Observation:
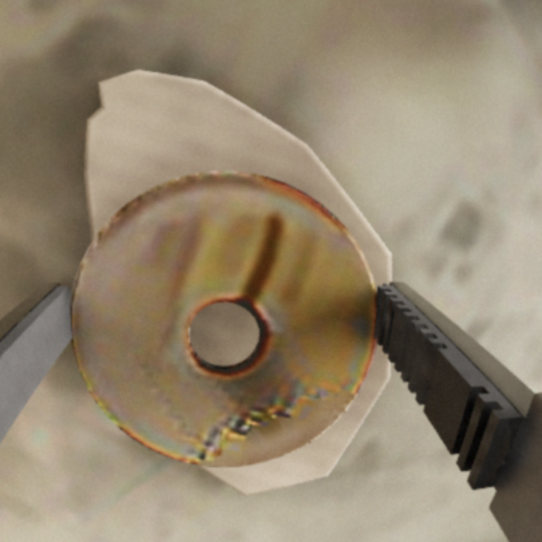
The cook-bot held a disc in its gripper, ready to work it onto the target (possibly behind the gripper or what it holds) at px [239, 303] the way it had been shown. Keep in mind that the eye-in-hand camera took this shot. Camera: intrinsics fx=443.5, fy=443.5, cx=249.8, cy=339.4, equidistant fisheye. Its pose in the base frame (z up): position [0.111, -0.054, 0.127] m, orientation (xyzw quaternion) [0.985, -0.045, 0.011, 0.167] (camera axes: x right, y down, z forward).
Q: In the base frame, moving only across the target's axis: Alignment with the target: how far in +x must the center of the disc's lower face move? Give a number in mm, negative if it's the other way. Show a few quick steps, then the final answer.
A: Move right ≈ 3.7 mm, along [1.00, -0.08, 0.00]
Move down in the image ≈ -0.6 mm, along [-0.08, -1.00, 0.00]
x: 3.7 × 1.0 + -0.6 × -0.08 = 3.7 mm
Answer: 3.7

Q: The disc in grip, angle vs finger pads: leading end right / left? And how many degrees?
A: Can't tell exactly from this view: probably between 31° left and 5° right. A closer look or another angle would help.

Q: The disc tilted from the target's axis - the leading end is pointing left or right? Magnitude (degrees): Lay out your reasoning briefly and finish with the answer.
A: Leading end at (224, 333)
10 mm back along its center line: (223, 349)
If it were straight, that would be at (223, 349)
The difference has a component of 0.7 px right
At about 4.96 px/mm, that's 0.7 / 4.96 = 0.1 mm
Its tail end leans asin(0.1 / 10) = 1° that way, so its leading end points left
Answer: Left, 1°

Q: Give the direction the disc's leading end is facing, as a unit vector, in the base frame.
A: [-0.01, 0.01, -1.00]

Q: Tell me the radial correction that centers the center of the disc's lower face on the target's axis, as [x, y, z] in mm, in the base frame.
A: [3.8, 0.3, 0.0]

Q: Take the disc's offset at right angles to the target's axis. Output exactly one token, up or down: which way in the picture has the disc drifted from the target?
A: down

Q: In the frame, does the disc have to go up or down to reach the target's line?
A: It has to go up in the frame.

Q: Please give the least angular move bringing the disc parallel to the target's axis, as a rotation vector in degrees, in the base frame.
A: [0, -1, 0]

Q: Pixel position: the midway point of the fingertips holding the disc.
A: (224, 307)

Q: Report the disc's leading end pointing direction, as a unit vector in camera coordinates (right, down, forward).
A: [-0.05, -0.33, 0.94]

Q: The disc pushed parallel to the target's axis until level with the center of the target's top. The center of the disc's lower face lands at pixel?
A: (225, 305)
